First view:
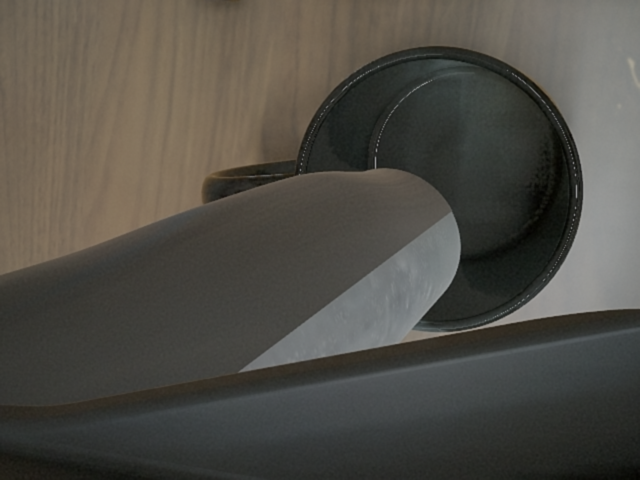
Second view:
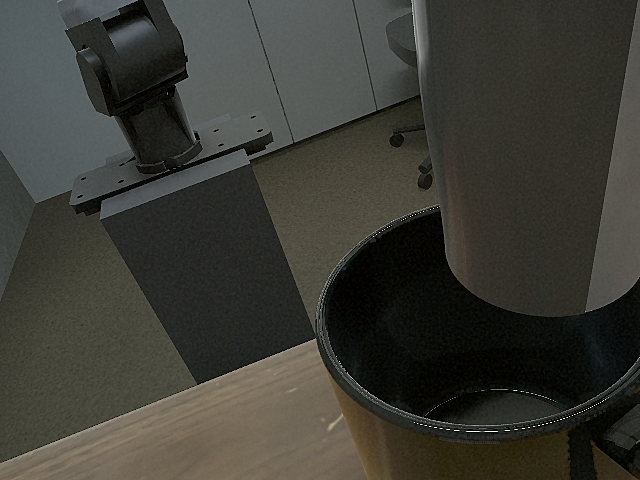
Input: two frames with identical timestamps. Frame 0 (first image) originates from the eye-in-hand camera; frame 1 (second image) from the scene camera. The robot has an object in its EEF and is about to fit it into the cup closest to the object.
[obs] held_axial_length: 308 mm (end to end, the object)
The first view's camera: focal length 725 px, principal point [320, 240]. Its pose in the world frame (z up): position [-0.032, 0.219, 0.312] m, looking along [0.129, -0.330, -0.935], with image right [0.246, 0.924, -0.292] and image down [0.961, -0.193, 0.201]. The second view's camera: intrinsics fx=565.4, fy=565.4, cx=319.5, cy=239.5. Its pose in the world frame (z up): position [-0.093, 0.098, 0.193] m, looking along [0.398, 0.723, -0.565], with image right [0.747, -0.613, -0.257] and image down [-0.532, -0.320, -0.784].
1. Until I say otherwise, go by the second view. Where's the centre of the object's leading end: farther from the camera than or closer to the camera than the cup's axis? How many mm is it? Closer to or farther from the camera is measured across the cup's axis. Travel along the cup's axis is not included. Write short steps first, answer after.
Leading end at [539, 248], cup at [475, 289]
Gap along the axis ≈ 13.2 mm
Pushed straight in, it lands at [541, 287]
Its miss has a component of 2.1 px closer to the camera
Scale that way ≈ 2.56 px/mm
Offset = 2.1 / 2.56 = 0.8 mm
=> closer, 0.8 mm
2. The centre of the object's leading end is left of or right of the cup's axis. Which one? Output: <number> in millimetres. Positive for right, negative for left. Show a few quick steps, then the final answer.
Leading end at [539, 248], cup at [475, 289]
Gap along the axis ≈ 13.2 mm
Pushed straight in, it lands at [541, 287]
Its miss has a component of 65.3 px right
Scale that way ≈ 3.94 px/mm
Offset = 65.3 / 3.94 = 16.6 mm
=> 16.6
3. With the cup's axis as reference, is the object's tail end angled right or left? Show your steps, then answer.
Leading end at [539, 248]
50 mm back along its center line: [553, 58]
If it were straight, that would be at [530, 53]
The difference has a component of 21.9 px right
At about 5.57 px/mm, that's 21.9 / 5.57 = 3.9 mm
Its tail end leans asin(3.9 / 50) = 4° that way, so its leading end points left
=> right
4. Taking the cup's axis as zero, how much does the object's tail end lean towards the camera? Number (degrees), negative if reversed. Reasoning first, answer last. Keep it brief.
If it were straight, the object would be seen about 51° from end-on
It's seen about 47° from end-on
Its tail end leans 51 - 47 = 4° closer to the camera, so its leading end points farther from the camera
=> 4
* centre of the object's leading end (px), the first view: [387, 241]
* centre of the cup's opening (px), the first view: [429, 195]
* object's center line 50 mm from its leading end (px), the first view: [323, 284]
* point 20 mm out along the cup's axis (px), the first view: [419, 205]
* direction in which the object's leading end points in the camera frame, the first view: [0.40, -0.21, 0.89]
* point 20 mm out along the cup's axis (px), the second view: [467, 231]
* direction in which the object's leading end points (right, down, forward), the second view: [0.20, 0.74, 0.65]
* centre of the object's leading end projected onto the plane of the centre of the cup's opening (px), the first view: [396, 233]
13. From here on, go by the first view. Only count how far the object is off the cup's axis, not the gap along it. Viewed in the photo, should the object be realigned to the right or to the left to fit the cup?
Right
